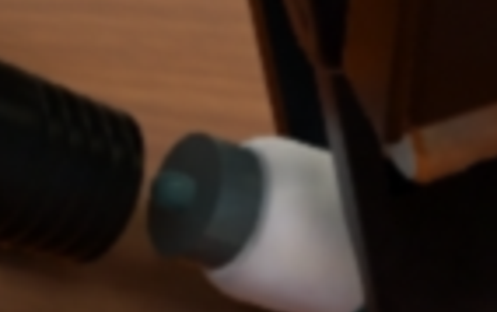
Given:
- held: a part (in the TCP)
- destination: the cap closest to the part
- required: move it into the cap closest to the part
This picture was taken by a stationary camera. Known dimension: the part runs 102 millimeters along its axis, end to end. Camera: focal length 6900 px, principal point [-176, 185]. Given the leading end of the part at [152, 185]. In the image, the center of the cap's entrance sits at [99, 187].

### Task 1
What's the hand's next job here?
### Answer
Move the part 1.8 mm down in the image. Then slide it straight in.
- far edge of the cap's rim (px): [64, 176]
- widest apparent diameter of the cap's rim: 145 px
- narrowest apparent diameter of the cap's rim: 73 px
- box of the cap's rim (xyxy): [58, 118, 141, 257]
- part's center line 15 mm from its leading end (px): [277, 223]
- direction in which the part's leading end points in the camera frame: [-0.84, -0.25, -0.48]
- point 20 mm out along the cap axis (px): [266, 241]
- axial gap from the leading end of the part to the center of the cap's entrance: 5.4 mm
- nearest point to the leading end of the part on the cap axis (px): [145, 202]
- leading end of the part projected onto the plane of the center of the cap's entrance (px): [107, 170]
